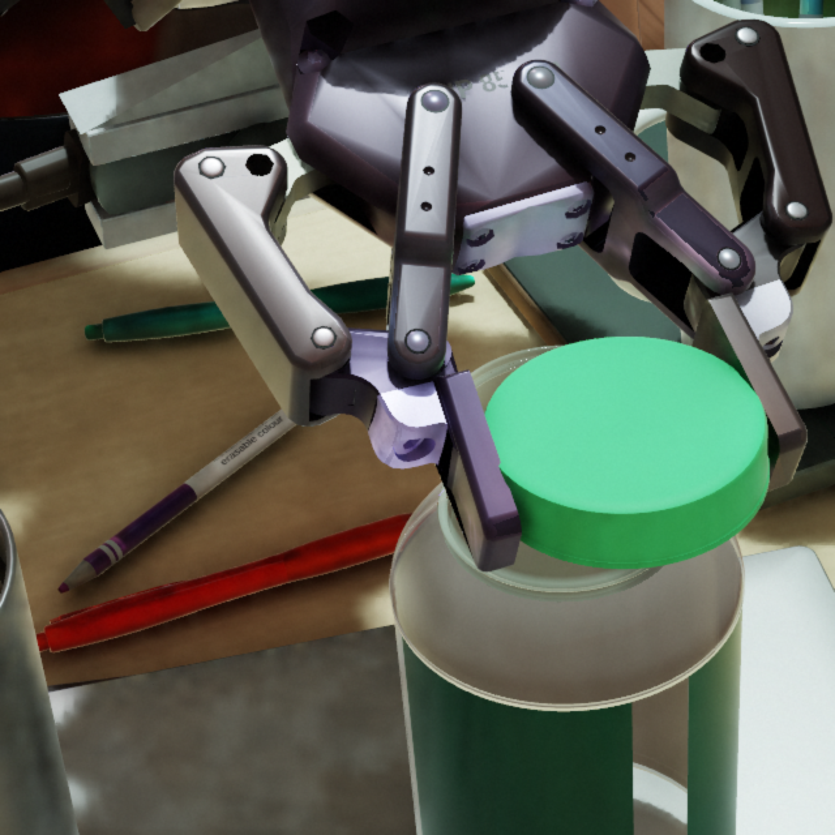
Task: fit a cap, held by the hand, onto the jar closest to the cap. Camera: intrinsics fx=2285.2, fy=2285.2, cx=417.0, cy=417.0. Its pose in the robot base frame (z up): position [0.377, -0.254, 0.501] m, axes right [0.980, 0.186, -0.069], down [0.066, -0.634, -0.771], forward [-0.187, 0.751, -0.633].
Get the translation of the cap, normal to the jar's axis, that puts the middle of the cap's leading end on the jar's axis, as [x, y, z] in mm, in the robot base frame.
[-16.6, 21.9, 0.0]
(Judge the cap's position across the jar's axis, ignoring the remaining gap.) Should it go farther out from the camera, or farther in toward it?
Farther out from the camera, 24 mm.
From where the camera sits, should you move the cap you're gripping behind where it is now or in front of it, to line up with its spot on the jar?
Behind
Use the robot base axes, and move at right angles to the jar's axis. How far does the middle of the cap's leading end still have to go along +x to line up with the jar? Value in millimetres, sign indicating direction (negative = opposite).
-17
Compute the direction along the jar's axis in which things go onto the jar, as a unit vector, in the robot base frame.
[0.00, 0.00, -1.00]
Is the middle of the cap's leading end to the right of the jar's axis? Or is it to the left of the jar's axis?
right
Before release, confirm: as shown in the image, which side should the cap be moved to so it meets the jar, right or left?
Left
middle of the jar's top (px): [560, 417]
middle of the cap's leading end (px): [624, 471]
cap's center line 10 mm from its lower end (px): [623, 433]
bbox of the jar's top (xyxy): [440, 343, 680, 496]
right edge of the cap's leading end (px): [769, 467]
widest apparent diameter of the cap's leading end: 288 px
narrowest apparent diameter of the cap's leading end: 186 px
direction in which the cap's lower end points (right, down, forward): [0.07, 0.78, 0.63]
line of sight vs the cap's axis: 50°
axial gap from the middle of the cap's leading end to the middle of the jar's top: 5 mm
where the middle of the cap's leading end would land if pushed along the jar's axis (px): [624, 489]
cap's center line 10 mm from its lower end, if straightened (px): [623, 434]
